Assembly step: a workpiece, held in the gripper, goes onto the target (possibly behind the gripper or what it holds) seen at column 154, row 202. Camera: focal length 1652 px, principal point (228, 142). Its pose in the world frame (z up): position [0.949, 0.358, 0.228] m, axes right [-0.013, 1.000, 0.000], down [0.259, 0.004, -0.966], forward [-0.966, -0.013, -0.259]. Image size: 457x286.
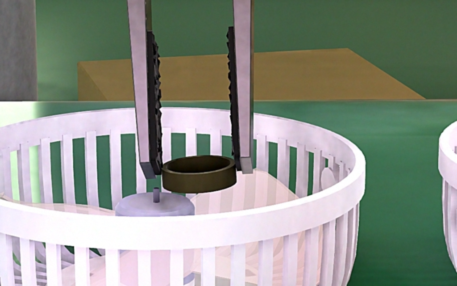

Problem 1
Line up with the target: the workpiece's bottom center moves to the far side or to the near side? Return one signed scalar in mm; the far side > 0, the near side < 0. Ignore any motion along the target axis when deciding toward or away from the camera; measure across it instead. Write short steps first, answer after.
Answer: Bottom at (199, 183), target at (154, 202)
Gap along the axis ≈ 6.7 mm
Pushed straight on, it lands at (199, 200)
Its miss has a component of 1.8 px to the far side
Scale that way ≈ 0.77 px/mm
Offset = 1.8 / 0.77 = 2.3 mm
=> -2.3
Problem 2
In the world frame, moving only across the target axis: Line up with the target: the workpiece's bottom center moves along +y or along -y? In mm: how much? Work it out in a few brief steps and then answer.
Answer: Move right ≈ -17.2 mm, along [-0.05, 1.00, 0.00]
Move to the far side ≈ -2.4 mm, along [-1.00, -0.05, 0.00]
y: -17.2 × 1.0 + -2.4 × -0.05 = -17.1 mm
=> -y, 17.1 mm
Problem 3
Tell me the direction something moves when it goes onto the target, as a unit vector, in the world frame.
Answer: [0.00, 0.00, -1.00]
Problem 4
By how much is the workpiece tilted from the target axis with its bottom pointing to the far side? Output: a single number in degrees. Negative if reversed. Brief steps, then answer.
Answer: Bottom at (199, 183)
10 mm back along its center line: (197, 158)
If it were straight, that would be at (199, 158)
The difference has a component of 0.2 px to the far side
At about 0.7 px/mm, that's 0.2 / 0.7 = 0.3 mm
Its tail end leans asin(0.3 / 10) = 2° that way, so its bottom points to the near side
=> -2
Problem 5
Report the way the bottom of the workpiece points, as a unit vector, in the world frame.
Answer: [0.02, 0.06, -1.00]
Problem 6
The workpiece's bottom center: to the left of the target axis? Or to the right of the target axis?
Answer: Right
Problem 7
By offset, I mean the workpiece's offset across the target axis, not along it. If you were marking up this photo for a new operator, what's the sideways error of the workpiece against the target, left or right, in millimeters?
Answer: Right, 17.2 mm
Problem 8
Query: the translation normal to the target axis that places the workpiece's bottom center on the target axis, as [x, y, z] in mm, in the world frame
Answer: [3.2, -17.1, 0.0]
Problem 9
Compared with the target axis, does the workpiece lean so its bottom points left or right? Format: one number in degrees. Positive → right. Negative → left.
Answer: 4
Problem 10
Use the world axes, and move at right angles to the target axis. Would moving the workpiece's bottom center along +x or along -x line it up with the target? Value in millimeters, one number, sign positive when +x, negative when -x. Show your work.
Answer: Move right ≈ -17.2 mm, along [-0.05, 1.00, 0.00]
Move to the far side ≈ -2.4 mm, along [-1.00, -0.05, 0.00]
x: -17.2 × -0.05 + -2.4 × -1.0 = 3.3 mm
=> 3.3
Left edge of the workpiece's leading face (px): (162, 185)
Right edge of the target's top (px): (193, 202)
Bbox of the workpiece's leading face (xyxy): [162, 173, 236, 193]
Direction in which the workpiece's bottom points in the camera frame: [0.06, 0.97, 0.24]
